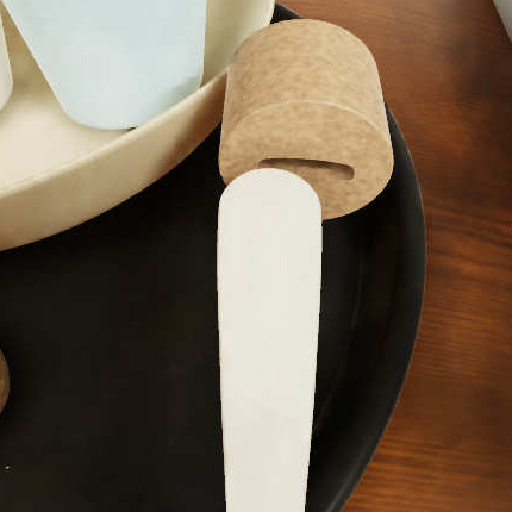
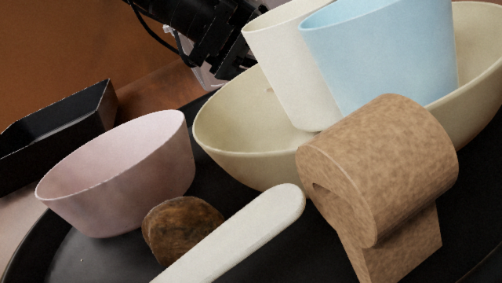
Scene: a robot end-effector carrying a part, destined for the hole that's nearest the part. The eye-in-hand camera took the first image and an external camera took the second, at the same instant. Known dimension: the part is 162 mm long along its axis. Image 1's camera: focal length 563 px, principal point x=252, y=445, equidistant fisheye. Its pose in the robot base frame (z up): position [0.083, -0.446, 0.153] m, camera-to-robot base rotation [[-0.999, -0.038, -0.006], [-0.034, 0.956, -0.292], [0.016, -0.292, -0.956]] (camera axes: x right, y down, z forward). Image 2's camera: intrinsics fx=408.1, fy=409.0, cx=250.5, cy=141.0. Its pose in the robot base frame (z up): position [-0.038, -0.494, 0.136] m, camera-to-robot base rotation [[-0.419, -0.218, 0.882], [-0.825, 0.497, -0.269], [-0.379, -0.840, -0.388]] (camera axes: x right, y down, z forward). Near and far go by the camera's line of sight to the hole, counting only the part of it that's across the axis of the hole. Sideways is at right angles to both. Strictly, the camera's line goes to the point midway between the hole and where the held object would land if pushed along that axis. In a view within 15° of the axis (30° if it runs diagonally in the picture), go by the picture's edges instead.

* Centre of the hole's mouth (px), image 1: x=306, y=167
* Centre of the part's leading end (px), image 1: x=270, y=170
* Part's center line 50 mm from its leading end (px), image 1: x=267, y=377
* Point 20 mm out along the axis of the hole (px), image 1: x=307, y=230
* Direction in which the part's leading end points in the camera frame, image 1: [0.03, -0.98, 0.19]
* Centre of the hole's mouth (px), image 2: x=331, y=197
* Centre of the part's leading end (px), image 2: x=299, y=187
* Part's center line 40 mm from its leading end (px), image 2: x=209, y=260
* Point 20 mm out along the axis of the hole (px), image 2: x=285, y=228
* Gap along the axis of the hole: 7 mm
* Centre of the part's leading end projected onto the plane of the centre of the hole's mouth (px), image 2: x=313, y=178
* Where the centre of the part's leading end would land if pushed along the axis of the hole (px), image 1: x=271, y=151

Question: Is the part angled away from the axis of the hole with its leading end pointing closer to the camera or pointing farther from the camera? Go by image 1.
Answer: Closer

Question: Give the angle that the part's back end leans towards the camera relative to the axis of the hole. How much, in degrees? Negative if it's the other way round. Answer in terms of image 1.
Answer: -6

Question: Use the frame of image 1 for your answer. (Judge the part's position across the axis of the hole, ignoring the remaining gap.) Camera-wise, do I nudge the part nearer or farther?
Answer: farther

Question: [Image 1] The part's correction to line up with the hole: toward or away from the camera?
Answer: Away

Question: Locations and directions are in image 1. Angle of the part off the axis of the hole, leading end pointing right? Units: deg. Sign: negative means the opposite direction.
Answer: 0

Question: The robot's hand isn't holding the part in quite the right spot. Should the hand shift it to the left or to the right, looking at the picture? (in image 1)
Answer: It should shift it to the right.

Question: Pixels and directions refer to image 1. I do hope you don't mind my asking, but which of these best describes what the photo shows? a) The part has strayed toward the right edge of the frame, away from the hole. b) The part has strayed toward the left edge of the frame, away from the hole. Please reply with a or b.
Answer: b

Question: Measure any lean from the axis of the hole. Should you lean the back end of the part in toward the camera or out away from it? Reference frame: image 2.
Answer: toward

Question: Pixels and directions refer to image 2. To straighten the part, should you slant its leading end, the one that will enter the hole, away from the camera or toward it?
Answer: away

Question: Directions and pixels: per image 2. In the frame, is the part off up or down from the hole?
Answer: up

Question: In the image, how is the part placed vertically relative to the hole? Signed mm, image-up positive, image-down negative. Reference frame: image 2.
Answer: +9 mm
